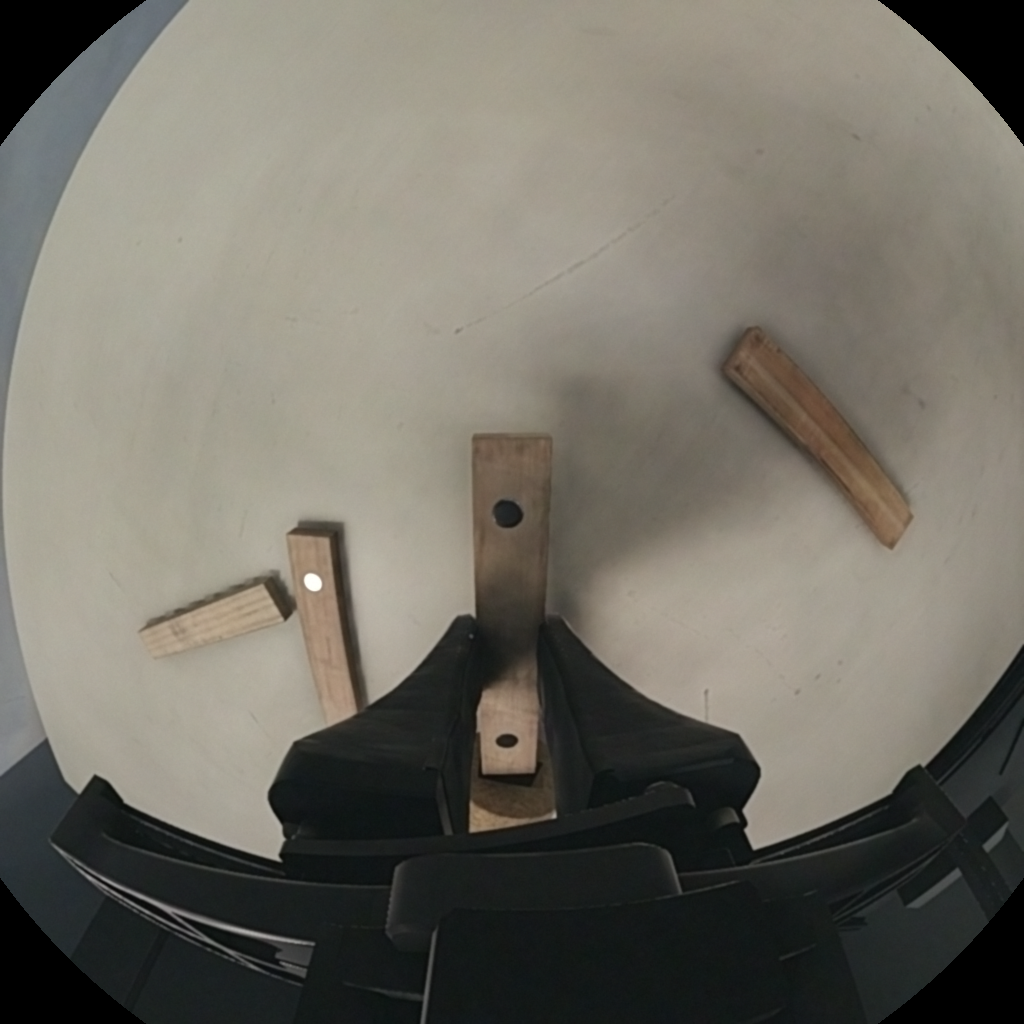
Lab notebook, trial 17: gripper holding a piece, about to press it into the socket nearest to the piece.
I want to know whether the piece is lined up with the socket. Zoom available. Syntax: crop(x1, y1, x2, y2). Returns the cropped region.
crop(400, 550, 660, 810)
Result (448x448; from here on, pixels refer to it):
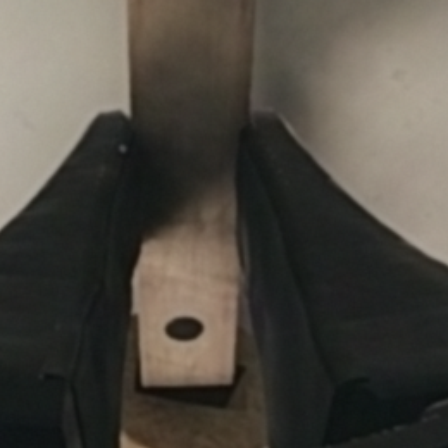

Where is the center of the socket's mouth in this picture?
[192, 379]

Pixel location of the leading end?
[187, 372]

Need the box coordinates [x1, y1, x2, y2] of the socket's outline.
[133, 346, 247, 413]

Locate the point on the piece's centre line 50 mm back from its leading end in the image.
[188, 180]

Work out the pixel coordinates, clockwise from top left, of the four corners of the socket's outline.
[140, 346], [246, 366], [247, 413], [133, 393]

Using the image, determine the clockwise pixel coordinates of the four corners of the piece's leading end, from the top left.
[142, 359], [230, 358], [232, 385], [142, 387]

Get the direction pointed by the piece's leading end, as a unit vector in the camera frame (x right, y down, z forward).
[-0.01, 0.95, 0.31]

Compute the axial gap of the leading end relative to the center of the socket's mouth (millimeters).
5.0 mm

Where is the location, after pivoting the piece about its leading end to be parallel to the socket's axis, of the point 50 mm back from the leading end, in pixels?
[262, 188]

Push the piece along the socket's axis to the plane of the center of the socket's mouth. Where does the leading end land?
[181, 386]

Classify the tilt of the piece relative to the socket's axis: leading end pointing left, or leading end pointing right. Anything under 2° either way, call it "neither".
Right

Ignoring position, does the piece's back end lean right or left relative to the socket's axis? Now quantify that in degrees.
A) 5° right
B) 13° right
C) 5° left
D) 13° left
D

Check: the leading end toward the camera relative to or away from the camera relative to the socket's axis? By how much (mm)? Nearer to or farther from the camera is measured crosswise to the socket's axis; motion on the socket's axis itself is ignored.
Toward, 2.9 mm

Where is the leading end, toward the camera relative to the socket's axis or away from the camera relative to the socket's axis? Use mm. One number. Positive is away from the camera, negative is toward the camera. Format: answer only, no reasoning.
-2.9

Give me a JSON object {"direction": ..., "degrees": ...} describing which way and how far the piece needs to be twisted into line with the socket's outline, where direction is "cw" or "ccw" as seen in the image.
{"direction": "cw", "degrees": 5}

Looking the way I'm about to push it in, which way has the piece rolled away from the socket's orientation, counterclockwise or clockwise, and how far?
Counterclockwise, 5°.
